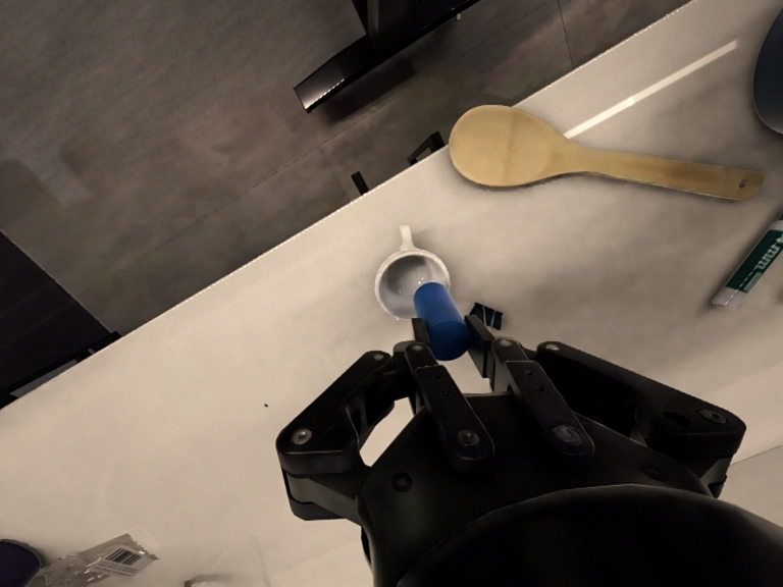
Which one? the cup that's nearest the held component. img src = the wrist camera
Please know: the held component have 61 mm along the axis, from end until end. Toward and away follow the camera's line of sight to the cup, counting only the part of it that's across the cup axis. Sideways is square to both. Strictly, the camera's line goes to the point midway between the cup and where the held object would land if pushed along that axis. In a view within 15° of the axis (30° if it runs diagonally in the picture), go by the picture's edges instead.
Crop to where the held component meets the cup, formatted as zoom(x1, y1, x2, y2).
zoom(350, 190, 530, 370)
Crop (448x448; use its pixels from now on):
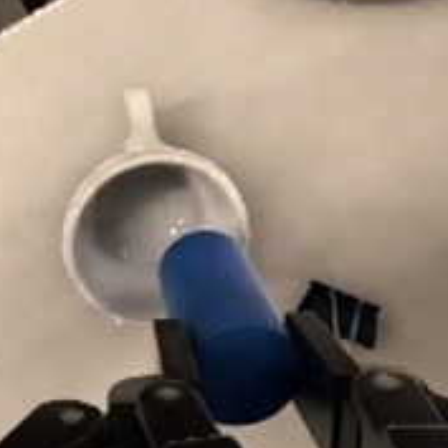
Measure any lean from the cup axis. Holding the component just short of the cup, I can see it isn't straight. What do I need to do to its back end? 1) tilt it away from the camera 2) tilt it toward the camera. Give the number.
2
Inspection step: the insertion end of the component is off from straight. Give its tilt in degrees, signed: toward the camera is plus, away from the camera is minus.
2°
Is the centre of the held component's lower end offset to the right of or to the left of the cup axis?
Right
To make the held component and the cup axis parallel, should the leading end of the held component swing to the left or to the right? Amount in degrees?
Left, 4°
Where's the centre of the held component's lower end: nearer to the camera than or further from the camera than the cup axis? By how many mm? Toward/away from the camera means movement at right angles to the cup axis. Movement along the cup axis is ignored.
Further, 11.2 mm
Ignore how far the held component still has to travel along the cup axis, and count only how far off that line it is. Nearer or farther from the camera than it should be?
farther
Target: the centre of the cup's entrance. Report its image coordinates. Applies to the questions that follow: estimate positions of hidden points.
[158, 247]
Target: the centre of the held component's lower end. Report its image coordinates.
[202, 271]
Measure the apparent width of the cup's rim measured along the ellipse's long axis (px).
170 px
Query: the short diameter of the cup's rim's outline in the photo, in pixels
156 px
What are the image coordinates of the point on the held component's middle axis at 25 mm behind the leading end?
[216, 307]
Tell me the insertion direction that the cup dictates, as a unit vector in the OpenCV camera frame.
[-0.06, -0.35, 0.94]
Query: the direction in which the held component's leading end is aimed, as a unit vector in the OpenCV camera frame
[-0.02, -0.40, 0.92]
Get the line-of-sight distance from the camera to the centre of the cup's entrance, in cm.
22.0 cm
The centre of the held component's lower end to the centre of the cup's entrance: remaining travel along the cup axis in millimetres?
8.0 mm
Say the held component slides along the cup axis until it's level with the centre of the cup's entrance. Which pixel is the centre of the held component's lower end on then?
[197, 262]
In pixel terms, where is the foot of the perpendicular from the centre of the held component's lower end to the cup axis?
[162, 255]
